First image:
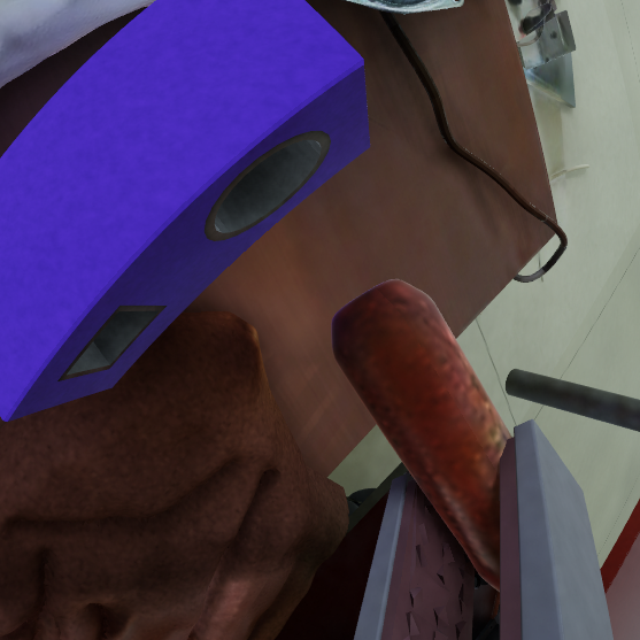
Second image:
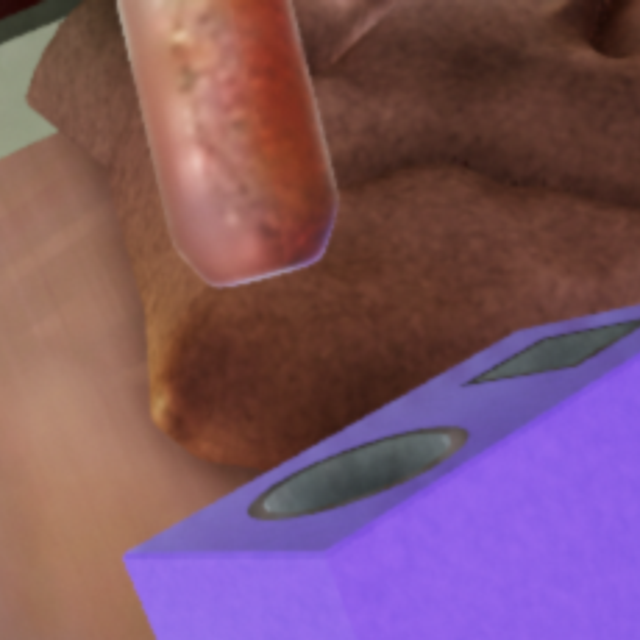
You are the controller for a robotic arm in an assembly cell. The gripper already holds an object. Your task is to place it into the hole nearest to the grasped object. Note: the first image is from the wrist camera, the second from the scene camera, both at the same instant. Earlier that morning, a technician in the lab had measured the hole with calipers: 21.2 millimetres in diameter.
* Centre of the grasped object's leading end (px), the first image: (363, 295)
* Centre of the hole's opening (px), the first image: (268, 187)
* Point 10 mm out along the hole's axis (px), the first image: (306, 232)
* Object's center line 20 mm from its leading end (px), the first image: (427, 402)
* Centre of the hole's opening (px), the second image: (355, 471)
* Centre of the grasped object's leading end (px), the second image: (267, 276)
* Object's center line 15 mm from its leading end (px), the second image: (235, 138)
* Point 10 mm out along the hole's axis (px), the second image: (323, 388)
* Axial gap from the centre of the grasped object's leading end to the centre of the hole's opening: 0.0234 m
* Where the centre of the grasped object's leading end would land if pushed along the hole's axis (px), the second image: (343, 474)
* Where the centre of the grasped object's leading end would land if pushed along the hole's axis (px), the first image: (272, 188)
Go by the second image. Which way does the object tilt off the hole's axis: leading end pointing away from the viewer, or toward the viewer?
Toward
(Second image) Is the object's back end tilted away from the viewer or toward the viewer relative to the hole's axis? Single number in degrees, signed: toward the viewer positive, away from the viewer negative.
-5
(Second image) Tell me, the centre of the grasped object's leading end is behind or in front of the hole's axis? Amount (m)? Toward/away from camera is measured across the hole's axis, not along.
Behind, 0.0010 m
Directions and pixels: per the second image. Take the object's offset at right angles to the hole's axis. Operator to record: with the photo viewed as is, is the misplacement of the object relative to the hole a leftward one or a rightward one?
Leftward
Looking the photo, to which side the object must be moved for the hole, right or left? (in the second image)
Right
